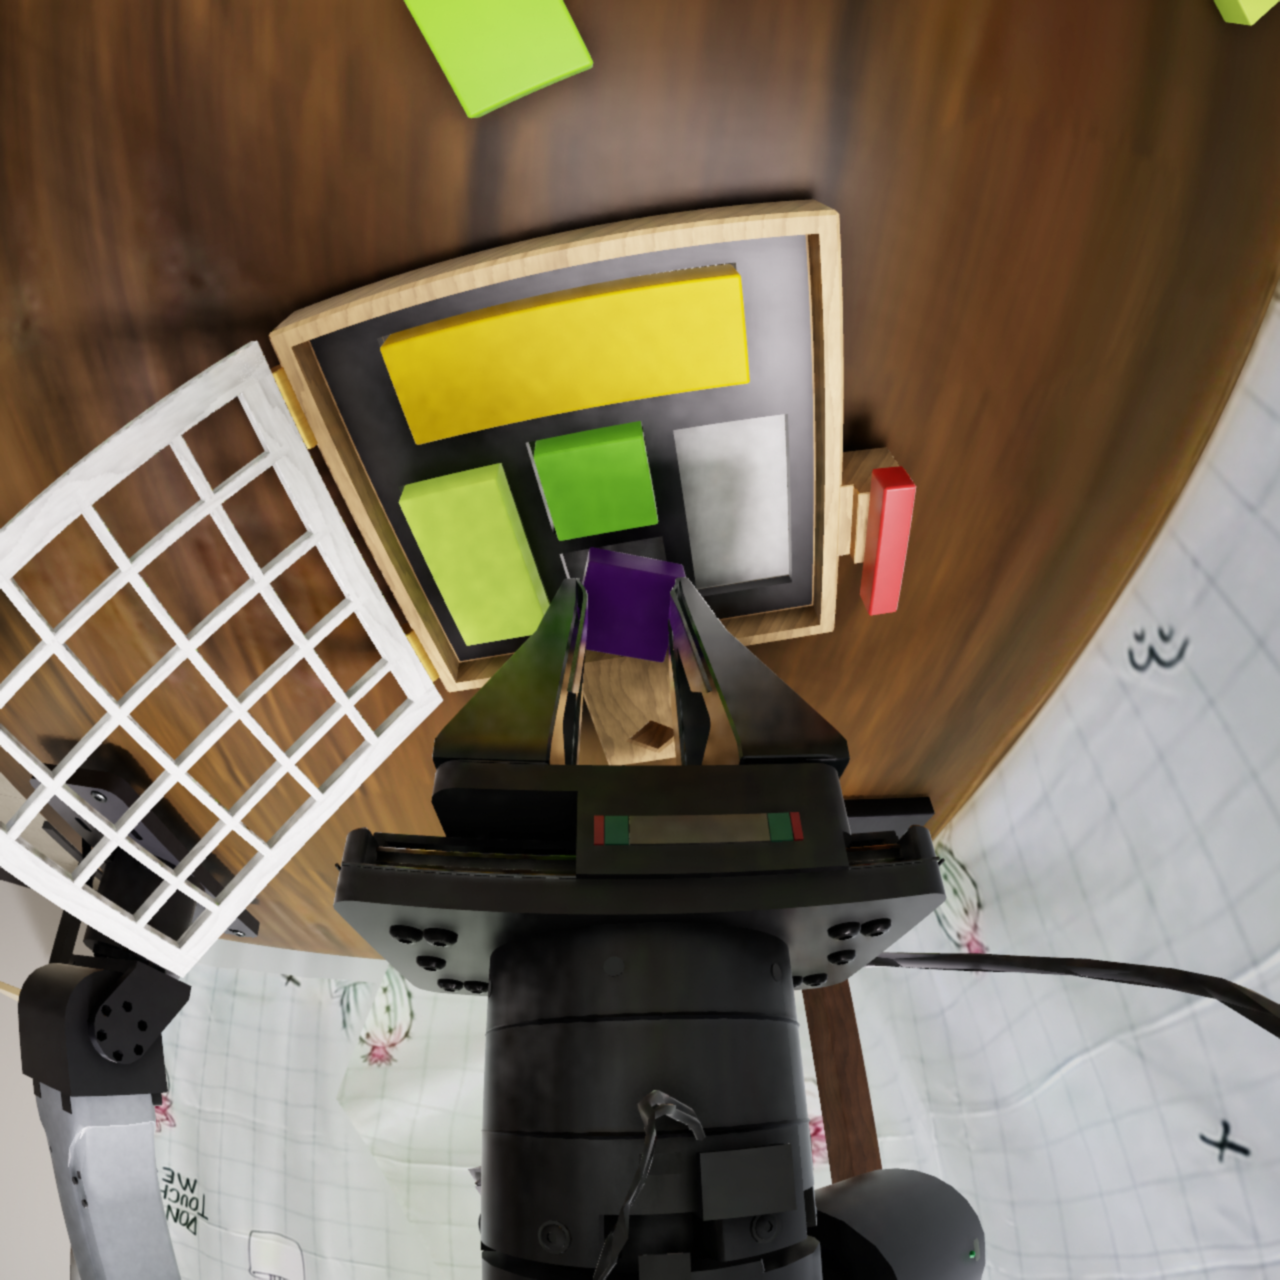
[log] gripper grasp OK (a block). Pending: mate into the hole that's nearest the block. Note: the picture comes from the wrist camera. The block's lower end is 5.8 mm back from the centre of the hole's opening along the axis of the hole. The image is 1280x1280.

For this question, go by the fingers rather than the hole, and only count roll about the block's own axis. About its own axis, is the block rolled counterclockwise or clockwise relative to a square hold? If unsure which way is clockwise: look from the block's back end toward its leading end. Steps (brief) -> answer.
Across its leading end, its midline runs from [580, 588] to [671, 605]
Square in the fingers, that would run from [579, 596] to [673, 597]
So it's rolled about 10° clockwise
=> Clockwise

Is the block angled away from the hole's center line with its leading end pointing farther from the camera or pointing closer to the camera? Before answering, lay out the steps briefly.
If it were straight, the block would be seen about 42° from end-on
It's seen about 27° from end-on
Its back end leans 42 - 27 = 15° closer to the camera, so its leading end points farther from the camera
=> Farther

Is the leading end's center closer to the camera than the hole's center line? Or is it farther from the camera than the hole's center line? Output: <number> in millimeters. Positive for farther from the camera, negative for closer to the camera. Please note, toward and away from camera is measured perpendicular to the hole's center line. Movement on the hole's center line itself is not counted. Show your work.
Leading end at [626, 596], hole at [620, 583]
Gap along the axis ≈ 5.8 mm
Pushed straight in, it lands at [625, 583]
Its miss has a component of 0.7 px farther from the camera
Scale that way ≈ 2.54 px/mm
Offset = 0.7 / 2.54 = 0.3 mm
=> 0.3

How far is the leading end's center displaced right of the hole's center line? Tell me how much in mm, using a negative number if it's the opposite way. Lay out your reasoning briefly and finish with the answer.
Leading end at [626, 596], hole at [620, 583]
Gap along the axis ≈ 5.8 mm
Pushed straight in, it lands at [625, 583]
Its miss has a component of 5.7 px right
Scale that way ≈ 3.37 px/mm
Offset = 5.7 / 3.37 = 1.7 mm
=> 1.7

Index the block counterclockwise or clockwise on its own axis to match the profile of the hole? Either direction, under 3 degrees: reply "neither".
Counterclockwise

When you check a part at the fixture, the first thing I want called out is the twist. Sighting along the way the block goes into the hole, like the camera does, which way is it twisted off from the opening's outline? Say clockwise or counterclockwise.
clockwise

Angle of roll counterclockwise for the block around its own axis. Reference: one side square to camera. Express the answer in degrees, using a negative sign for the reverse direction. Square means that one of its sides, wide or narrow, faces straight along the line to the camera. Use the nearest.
-15
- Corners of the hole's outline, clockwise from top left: [559, 553], [662, 535], [675, 611], [582, 626]
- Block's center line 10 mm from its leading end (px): [627, 613]
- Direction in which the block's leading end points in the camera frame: [-0.04, -0.51, 0.86]
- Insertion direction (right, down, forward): [-0.07, -0.72, 0.69]
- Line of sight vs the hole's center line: 41 degrees
